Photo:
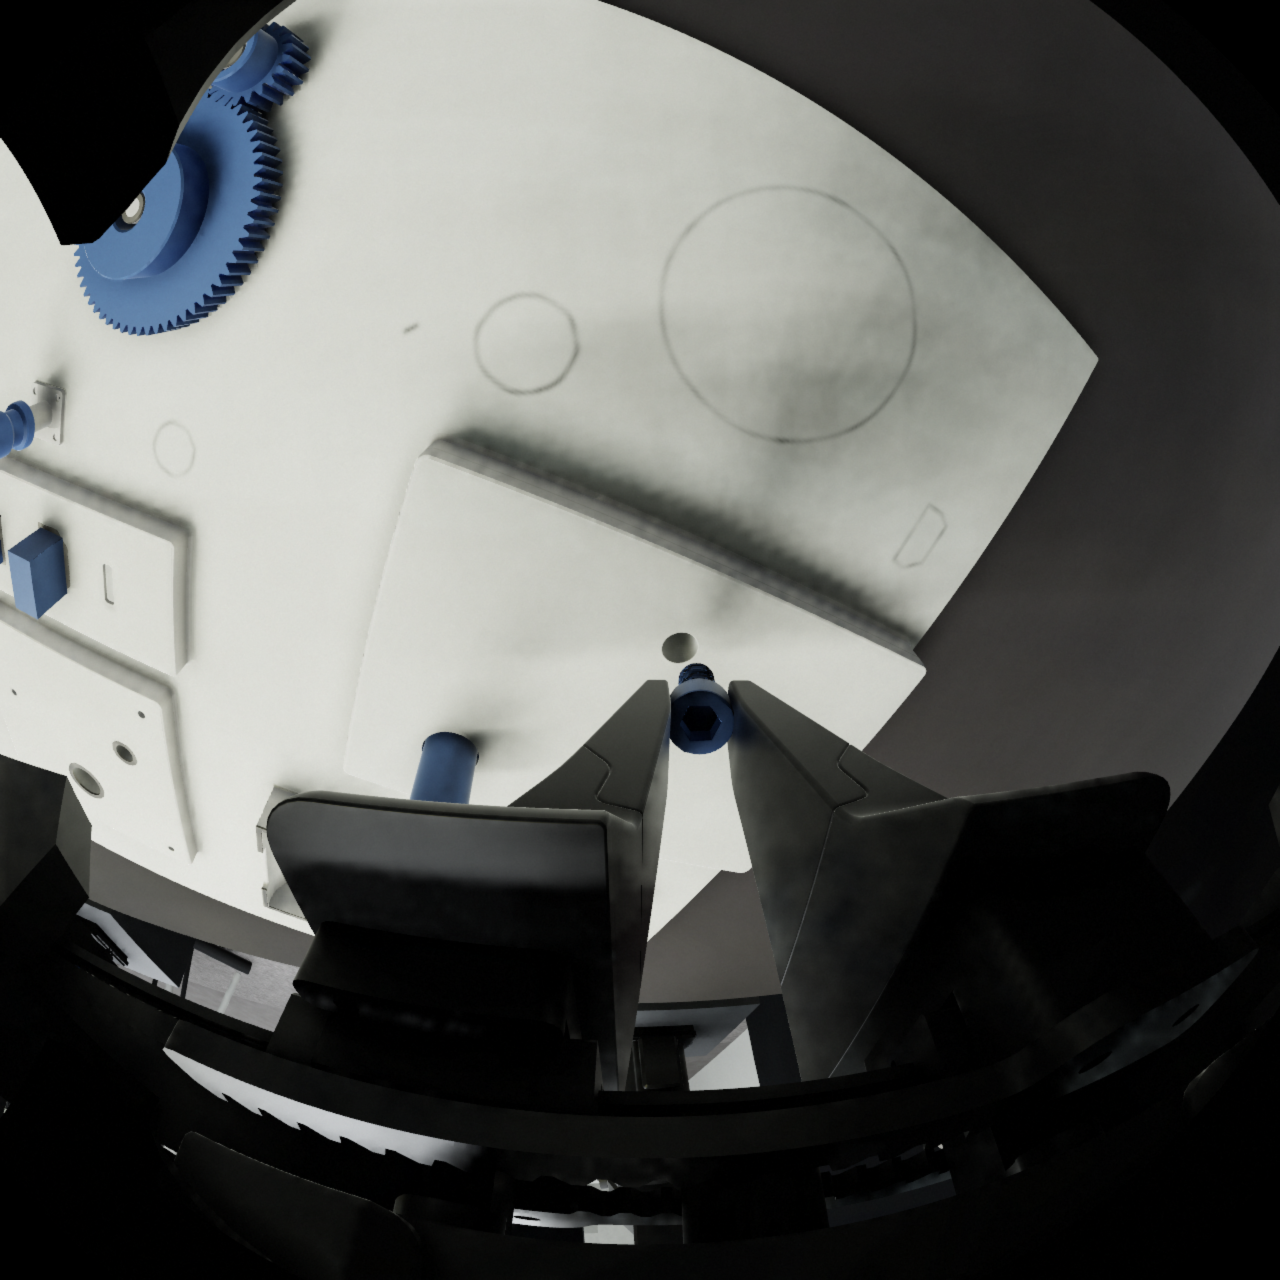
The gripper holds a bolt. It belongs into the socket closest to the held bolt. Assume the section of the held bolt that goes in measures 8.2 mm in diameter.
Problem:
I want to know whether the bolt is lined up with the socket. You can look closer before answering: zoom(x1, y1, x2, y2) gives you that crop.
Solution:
zoom(570, 560, 840, 830)
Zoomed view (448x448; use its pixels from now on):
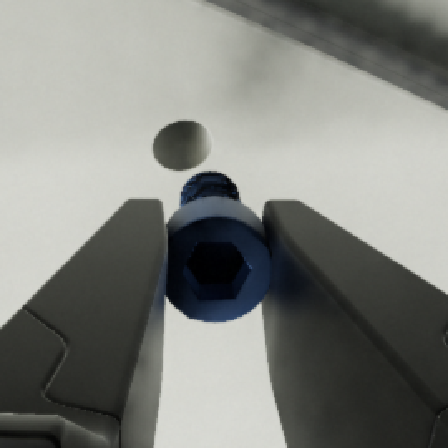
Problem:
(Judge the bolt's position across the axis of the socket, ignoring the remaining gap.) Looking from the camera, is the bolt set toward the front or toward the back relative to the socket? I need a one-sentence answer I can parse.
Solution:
It is set toward the front.
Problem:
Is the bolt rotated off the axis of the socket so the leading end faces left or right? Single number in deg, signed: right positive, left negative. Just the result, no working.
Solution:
3
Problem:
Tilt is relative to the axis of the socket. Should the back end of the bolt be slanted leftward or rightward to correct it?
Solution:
It should be slanted rightward.
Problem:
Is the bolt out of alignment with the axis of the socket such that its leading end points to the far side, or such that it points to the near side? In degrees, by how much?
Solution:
22 degrees to the far side
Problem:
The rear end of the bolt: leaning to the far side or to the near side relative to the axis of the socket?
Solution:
near side
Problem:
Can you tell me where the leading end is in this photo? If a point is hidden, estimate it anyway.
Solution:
[209, 198]
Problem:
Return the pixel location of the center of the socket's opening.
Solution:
[182, 146]
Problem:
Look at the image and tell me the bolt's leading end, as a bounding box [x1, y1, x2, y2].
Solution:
[179, 169, 238, 226]
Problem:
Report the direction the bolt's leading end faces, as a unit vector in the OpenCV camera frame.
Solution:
[0.07, -0.22, 0.97]
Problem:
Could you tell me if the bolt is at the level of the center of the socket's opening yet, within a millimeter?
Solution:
no
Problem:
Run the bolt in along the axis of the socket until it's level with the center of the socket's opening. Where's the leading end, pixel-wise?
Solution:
[192, 139]
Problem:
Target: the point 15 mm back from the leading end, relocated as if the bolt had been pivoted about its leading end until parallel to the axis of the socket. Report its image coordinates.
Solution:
[229, 269]
